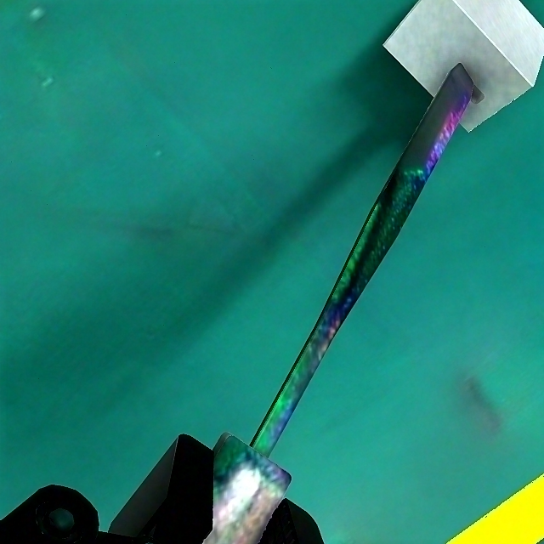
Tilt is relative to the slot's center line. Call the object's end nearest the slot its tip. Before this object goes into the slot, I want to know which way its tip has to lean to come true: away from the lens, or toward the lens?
Away from the lens
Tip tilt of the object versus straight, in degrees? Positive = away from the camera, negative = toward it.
-4°
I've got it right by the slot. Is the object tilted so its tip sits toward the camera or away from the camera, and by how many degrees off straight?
Tip toward the camera, 4°
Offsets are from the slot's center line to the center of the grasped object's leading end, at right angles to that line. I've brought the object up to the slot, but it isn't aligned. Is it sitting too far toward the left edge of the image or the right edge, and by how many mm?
The left edge, 2.6 mm
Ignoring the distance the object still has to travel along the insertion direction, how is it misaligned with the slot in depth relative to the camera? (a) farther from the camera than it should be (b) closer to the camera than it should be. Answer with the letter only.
b
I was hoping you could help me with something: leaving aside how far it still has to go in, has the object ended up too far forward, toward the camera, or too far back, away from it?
forward
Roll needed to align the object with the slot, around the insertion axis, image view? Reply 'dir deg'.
ccw 11
